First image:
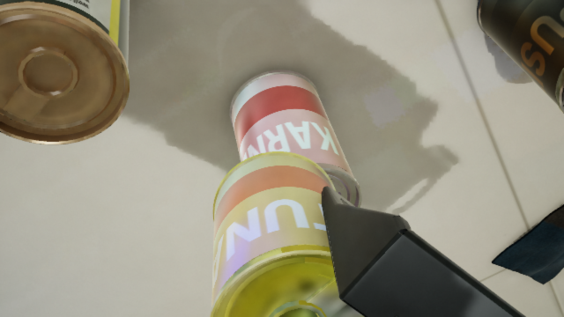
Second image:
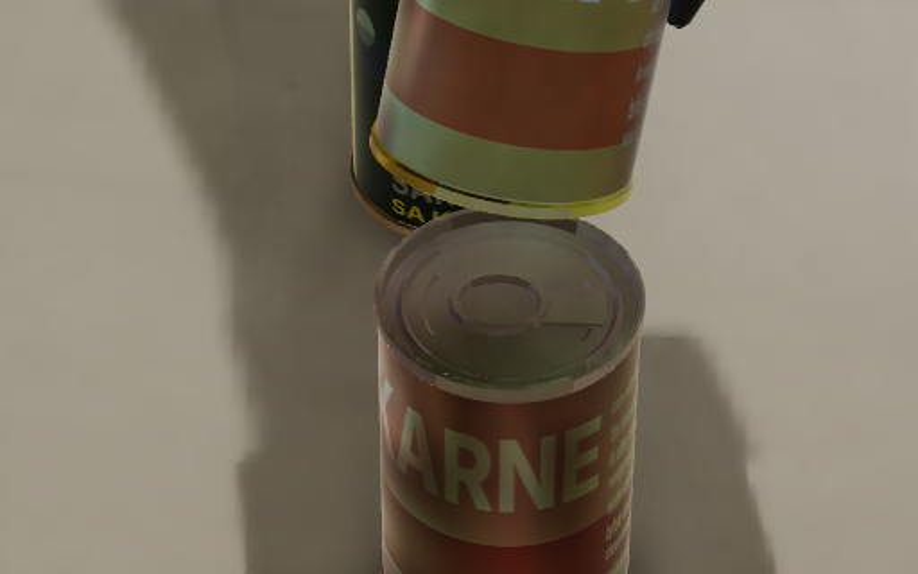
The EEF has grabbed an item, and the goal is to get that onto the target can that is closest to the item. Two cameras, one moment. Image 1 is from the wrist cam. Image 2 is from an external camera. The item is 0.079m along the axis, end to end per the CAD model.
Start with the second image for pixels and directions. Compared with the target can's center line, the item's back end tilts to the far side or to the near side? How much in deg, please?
19 deg to the far side
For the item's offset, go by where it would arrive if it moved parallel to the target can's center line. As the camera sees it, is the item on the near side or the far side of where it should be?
the far side
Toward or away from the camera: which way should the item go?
Toward the camera
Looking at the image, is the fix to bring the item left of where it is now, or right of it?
The fix is to bring it right.
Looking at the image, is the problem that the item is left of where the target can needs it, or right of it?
It's left of it.
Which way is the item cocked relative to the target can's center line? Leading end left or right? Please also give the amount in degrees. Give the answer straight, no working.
9 deg left
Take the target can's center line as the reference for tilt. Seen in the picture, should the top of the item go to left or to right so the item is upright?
left
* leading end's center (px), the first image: (275, 209)
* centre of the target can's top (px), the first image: (307, 210)
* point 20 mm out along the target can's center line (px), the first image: (318, 243)
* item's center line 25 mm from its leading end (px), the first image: (281, 238)
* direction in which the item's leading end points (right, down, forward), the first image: [-0.10, -0.37, 0.92]
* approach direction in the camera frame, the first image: [-0.20, -0.66, 0.72]
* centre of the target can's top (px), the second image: (509, 293)
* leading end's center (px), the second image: (501, 164)
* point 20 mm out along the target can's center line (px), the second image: (511, 217)
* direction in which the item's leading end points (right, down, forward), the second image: [-0.17, 0.90, 0.40]
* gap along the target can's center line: 12.0 mm
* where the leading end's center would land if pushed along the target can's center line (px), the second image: (500, 208)
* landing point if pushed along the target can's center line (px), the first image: (270, 189)
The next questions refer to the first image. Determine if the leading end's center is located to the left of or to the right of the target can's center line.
left
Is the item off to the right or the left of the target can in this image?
The left
